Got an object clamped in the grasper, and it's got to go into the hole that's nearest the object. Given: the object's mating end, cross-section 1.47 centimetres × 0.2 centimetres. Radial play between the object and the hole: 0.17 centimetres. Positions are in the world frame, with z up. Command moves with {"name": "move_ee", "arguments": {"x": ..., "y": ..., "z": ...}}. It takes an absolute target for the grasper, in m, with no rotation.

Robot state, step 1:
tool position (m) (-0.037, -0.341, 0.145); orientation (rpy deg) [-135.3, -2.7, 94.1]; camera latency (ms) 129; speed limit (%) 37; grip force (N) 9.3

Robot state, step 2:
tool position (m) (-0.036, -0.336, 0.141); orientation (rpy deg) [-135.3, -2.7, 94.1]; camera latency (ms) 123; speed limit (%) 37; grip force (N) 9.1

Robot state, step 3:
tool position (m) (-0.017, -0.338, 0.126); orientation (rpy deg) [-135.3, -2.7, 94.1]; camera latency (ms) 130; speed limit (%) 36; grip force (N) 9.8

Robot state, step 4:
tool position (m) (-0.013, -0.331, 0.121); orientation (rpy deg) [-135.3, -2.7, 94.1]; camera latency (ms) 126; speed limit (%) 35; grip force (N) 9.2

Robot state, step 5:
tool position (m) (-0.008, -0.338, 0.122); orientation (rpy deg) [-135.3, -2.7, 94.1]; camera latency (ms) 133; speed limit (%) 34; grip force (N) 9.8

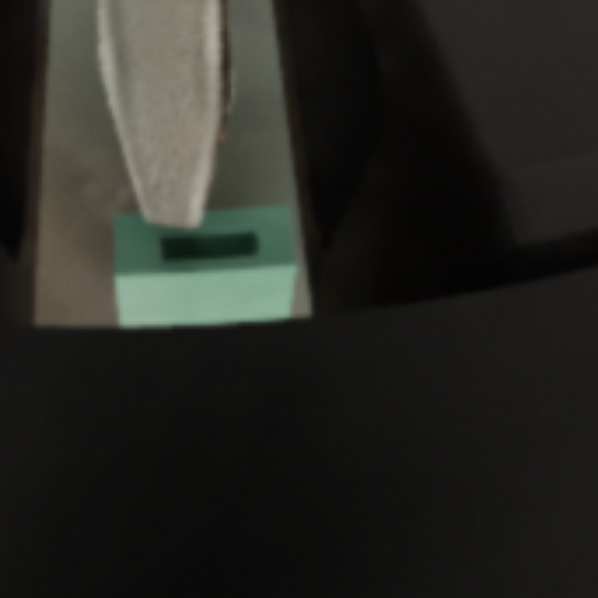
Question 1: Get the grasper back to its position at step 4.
{"name": "move_ee", "arguments": {"x": -0.013, "y": -0.331, "z": 0.121}}
